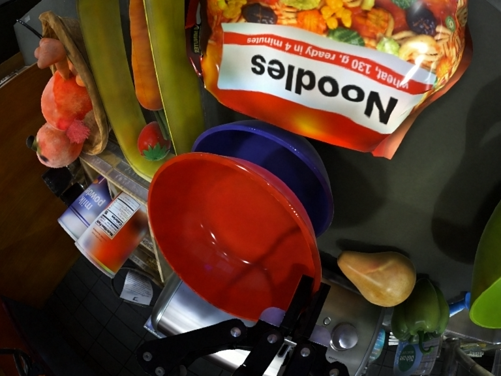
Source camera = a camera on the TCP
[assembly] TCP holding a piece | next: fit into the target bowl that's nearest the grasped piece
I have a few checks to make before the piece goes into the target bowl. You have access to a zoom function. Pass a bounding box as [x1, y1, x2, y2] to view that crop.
[150, 40, 450, 340]
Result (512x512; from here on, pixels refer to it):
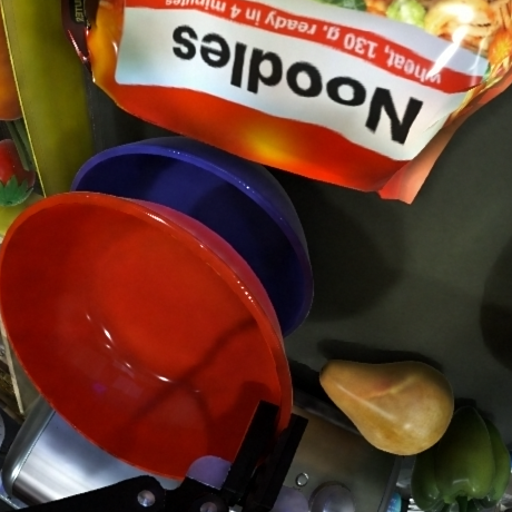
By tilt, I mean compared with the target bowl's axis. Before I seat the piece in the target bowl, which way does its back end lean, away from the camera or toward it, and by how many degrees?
Toward the camera, by 19.7 degrees.
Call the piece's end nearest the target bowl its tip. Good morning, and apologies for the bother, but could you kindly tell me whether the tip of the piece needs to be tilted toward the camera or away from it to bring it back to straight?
Toward
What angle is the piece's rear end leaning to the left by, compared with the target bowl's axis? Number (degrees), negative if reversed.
8.5
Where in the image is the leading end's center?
(168, 310)
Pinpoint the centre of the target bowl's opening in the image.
(177, 267)
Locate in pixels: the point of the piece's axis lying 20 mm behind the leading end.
(147, 332)
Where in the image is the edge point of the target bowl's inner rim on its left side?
(72, 200)
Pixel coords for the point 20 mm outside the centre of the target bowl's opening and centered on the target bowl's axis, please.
(158, 295)
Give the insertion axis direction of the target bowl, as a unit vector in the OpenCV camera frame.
[0.46, -0.67, 0.58]
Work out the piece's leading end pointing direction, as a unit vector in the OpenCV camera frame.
[0.46, -0.37, 0.80]
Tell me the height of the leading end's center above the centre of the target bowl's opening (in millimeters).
23.3 mm
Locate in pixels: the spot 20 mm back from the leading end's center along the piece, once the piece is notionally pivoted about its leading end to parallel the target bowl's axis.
(148, 342)
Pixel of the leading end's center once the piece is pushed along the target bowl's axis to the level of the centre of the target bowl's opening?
(189, 276)
